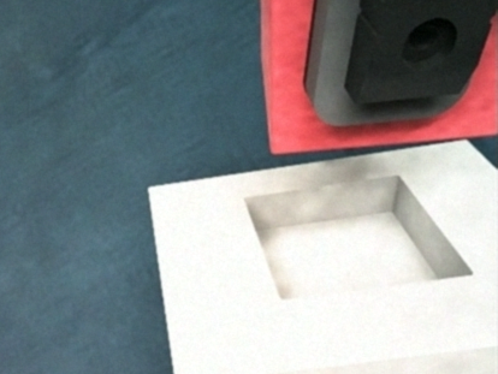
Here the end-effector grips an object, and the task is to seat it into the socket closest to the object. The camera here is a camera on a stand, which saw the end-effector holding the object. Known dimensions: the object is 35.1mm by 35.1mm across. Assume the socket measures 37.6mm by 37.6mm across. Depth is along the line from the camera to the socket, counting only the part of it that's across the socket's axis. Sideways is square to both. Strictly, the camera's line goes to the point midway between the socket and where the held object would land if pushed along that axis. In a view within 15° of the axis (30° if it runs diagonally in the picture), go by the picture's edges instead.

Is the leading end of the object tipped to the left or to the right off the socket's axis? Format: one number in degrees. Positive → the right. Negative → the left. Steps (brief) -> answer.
Leading end at [363, 93]
10 mm back along its center line: [369, 41]
If it were straight, that would be at [369, 39]
The difference has a component of 0.5 px to the left
At about 6.19 px/mm, that's 0.5 / 6.19 = 0.1 mm
Its rear end leans asin(0.1 / 10) = 1° that way, so its leading end points to the right
So: 1
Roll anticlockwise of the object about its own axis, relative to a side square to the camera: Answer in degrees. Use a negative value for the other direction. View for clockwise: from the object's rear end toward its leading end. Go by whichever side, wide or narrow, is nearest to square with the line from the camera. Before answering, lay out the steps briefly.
Across its leading end, its midline runs from [265, 103] to [467, 82]
Square to the camera, that would run from [266, 94] to [471, 93]
So it's rolled about 12° anticlockwise
So: 12
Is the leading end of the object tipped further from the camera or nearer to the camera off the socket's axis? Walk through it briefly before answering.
Leading end at [363, 93]
10 mm back along its center line: [369, 41]
If it were straight, that would be at [369, 39]
The difference has a component of 1.7 px nearer to the camera
At about 2.21 px/mm, that's 1.7 / 2.21 = 0.8 mm
Its rear end leans asin(0.8 / 10) = 5° that way, so its leading end points further from the camera
So: further
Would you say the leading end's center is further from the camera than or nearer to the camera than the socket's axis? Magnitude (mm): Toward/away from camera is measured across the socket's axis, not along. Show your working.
Leading end at [363, 93], socket at [345, 231]
Gap along the axis ≈ 32.4 mm
Pushed straight in, it lands at [345, 232]
Its miss has a component of 0.8 px nearer to the camera
Scale that way ≈ 2.74 px/mm
Offset = 0.8 / 2.74 = 0.3 mm
So: nearer, 0.3 mm
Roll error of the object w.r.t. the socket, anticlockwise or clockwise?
clockwise
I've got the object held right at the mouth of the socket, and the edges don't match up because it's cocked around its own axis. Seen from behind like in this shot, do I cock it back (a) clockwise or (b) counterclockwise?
b
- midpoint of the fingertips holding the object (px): [347, 16]
